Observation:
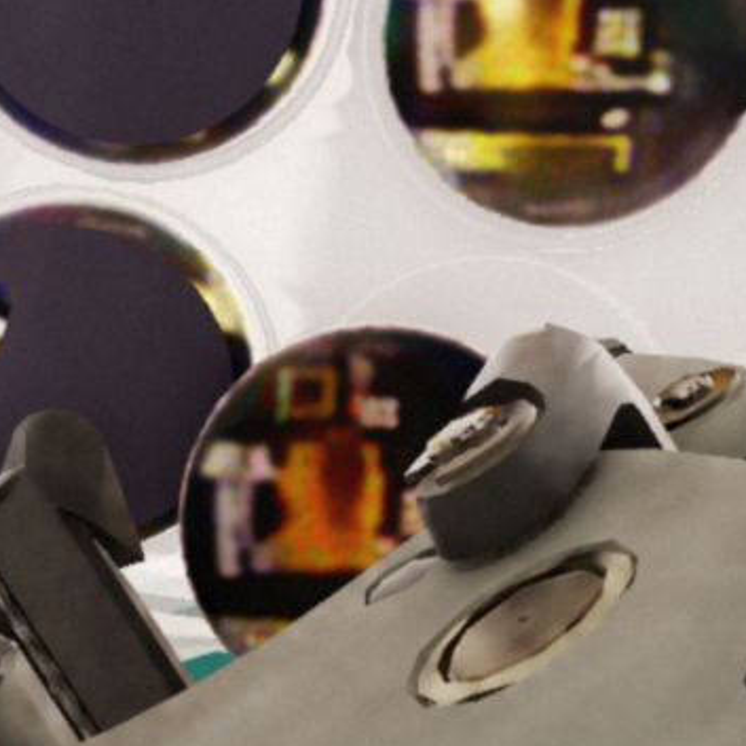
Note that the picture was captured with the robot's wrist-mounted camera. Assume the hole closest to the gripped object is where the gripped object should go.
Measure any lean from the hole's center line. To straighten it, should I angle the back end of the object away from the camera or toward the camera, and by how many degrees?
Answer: Away from the camera, 9 degrees

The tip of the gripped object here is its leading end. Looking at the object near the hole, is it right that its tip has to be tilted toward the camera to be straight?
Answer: Yes

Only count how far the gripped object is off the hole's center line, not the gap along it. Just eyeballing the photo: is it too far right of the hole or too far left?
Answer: It's too far left.

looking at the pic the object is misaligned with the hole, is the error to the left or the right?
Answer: to the left

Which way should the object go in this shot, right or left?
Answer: It should go right.

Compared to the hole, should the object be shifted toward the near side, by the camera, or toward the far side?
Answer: Toward the near side, 0.9 mm.

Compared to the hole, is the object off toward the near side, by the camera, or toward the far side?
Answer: Toward the far side, 0.9 mm.

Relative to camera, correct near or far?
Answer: Near
